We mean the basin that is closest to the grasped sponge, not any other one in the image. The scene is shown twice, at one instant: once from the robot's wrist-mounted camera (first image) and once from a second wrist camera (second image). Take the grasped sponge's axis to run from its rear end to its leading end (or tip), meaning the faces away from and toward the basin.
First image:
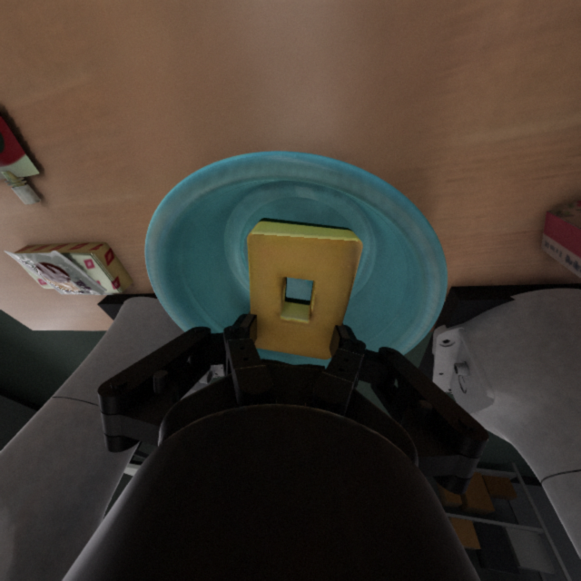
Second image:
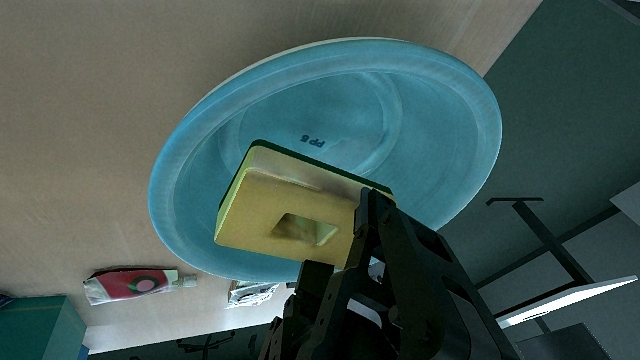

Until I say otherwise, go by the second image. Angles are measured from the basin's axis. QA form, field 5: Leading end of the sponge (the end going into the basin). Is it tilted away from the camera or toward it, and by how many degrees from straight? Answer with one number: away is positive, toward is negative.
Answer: 6°
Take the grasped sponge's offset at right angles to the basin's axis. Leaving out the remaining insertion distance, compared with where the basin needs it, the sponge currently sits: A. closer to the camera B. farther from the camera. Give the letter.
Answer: A
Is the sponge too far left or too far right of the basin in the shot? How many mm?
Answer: Left, 18.0 mm
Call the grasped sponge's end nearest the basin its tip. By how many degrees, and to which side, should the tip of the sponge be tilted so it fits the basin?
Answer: 6° to the left
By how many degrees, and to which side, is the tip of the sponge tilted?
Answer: 6° to the right
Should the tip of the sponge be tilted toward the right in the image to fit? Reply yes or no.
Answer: no
